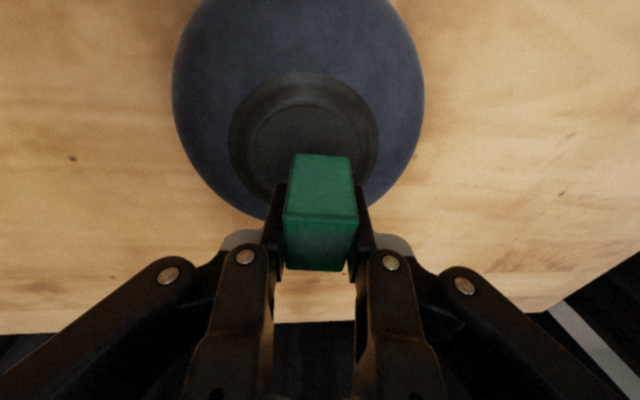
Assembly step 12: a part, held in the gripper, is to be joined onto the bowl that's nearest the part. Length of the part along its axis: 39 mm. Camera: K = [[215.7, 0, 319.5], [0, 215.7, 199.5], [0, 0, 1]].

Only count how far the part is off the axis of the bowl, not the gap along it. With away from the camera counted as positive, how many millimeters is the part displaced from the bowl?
8.0 mm
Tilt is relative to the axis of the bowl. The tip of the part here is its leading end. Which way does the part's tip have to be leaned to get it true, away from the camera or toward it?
Away
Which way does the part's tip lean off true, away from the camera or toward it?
Toward
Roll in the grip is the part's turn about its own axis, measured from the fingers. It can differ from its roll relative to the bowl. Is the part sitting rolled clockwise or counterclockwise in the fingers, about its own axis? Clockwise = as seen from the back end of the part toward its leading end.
Clockwise
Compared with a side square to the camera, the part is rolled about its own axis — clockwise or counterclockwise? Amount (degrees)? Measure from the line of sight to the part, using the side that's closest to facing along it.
4° clockwise
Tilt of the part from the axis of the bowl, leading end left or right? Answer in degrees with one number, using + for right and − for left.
+5
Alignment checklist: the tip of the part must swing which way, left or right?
left
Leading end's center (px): (318, 183)
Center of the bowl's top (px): (305, 159)
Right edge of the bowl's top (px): (368, 153)
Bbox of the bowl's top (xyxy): [240, 90, 368, 206]
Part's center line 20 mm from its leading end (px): (317, 212)
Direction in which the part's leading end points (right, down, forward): [0.01, -0.70, 0.71]
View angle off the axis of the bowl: 28°
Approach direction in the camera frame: [-0.08, -0.62, 0.78]
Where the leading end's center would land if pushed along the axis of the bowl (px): (316, 171)
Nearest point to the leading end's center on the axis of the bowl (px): (306, 170)
